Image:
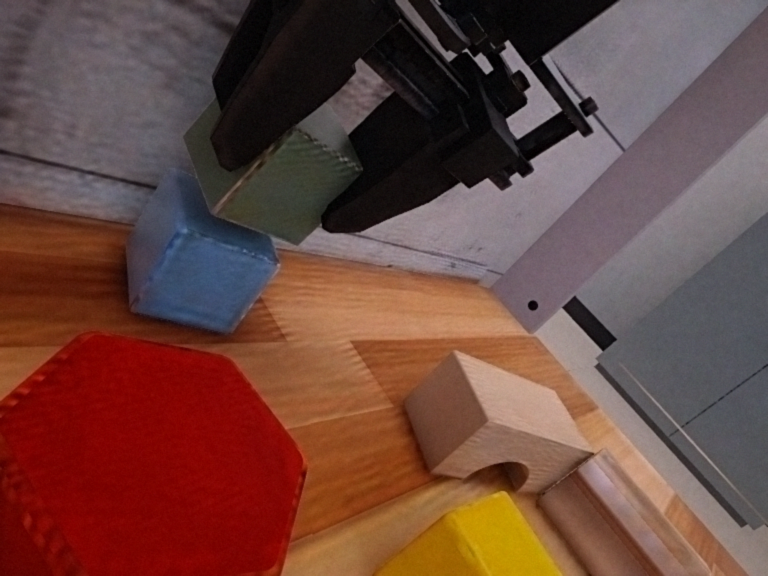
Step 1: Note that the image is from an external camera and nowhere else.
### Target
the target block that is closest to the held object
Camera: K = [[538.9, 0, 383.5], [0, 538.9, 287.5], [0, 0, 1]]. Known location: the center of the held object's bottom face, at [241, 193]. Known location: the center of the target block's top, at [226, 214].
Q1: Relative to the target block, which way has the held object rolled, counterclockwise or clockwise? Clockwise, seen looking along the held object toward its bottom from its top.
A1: Counterclockwise

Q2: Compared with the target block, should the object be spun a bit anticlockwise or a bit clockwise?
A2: clockwise

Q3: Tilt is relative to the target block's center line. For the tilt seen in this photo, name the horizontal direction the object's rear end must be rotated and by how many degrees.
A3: Left, 8°

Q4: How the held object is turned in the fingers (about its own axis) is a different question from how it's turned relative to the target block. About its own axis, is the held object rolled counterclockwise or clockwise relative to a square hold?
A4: Counterclockwise

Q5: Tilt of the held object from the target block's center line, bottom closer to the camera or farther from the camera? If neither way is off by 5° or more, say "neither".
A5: neither
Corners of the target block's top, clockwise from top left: [169, 164], [262, 204], [284, 265], [180, 228]
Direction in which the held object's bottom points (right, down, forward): [-0.72, 0.60, 0.35]

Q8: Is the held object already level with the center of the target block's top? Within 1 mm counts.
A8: No
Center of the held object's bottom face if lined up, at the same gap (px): [241, 193]
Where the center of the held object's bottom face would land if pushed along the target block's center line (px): [227, 214]
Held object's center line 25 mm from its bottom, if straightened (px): [292, 117]
